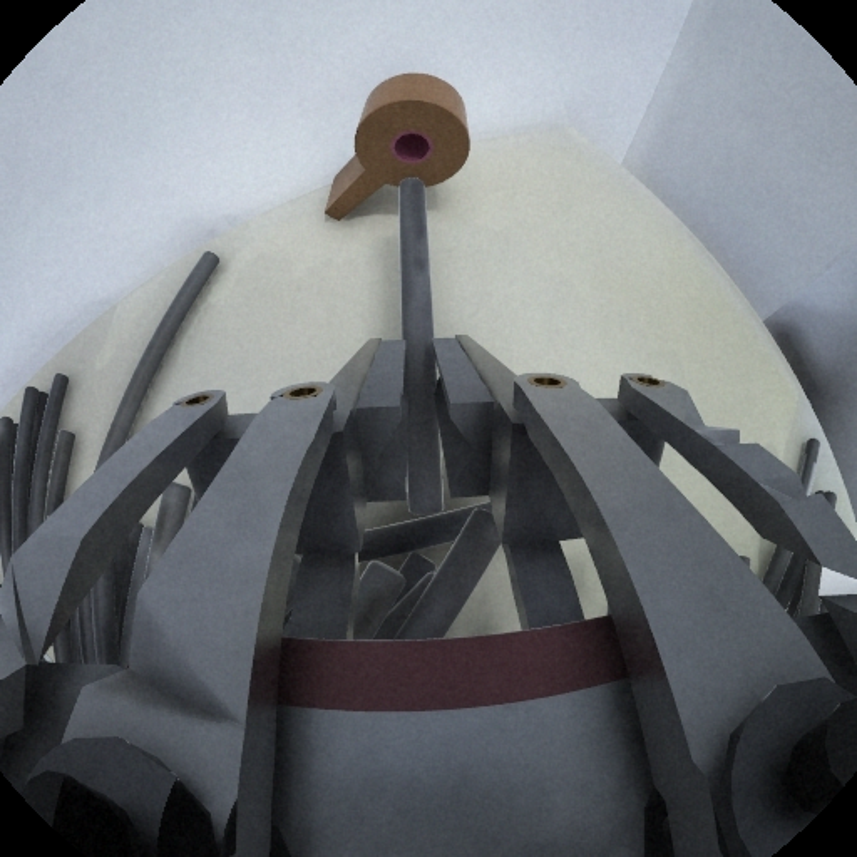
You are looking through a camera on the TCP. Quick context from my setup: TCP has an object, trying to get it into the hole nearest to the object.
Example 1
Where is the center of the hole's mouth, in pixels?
[411, 147]
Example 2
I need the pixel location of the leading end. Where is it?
[411, 184]
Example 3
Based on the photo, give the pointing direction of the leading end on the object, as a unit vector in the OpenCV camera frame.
[-0.05, -0.99, 0.15]
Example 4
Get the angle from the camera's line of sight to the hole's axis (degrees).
32 deg
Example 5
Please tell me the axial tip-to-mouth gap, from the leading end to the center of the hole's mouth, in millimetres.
20 mm
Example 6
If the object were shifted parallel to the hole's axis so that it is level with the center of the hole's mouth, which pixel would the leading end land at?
[413, 160]
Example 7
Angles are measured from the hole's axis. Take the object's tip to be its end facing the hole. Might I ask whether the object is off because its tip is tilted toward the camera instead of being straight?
Yes
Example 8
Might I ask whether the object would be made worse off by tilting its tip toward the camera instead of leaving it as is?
Yes
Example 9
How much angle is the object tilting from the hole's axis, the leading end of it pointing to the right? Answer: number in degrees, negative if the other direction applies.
-4
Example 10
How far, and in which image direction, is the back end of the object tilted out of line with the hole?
4° to the right
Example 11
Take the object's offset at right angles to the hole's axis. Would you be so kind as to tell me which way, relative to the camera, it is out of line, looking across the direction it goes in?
Away from the camera
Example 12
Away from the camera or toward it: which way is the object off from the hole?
away
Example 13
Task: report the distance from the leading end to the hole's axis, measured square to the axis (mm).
7 mm
